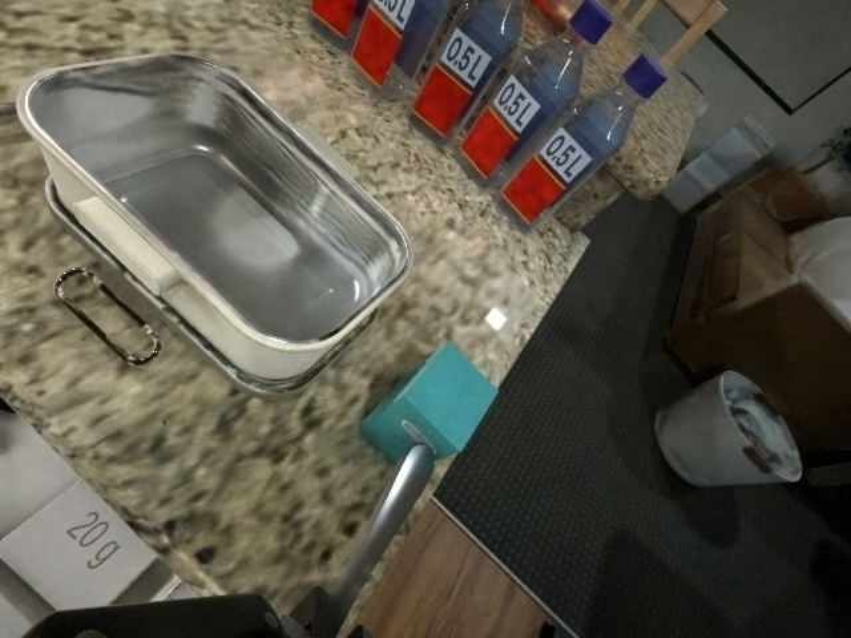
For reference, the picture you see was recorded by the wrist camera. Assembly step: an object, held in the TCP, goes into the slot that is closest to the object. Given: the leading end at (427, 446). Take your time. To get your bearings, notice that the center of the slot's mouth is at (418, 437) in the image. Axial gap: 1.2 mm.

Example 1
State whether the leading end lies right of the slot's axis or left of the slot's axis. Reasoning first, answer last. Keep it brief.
Leading end at (427, 446), slot at (418, 437)
Gap along the axis ≈ 1.2 mm
Pushed straight in, it lands at (428, 444)
Its miss has a component of 12.5 px right
Scale that way ≈ 1.89 px/mm
Offset = 12.5 / 1.89 = 6.6 mm
=> Right

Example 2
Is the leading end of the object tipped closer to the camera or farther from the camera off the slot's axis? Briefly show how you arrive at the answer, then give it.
If it were straight, the object would be seen about 62° from end-on
It's seen about 49° from end-on
Its rear end leans 62 - 49 = 13° closer to the camera, so its leading end points farther from the camera
=> Farther

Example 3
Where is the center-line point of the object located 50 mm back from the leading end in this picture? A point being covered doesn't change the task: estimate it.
(382, 523)

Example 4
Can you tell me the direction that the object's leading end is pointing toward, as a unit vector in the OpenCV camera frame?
[0.40, -0.41, 0.82]

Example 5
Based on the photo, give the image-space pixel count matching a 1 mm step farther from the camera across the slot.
0.9

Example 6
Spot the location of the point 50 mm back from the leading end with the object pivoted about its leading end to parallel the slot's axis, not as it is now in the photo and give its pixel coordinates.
(370, 528)
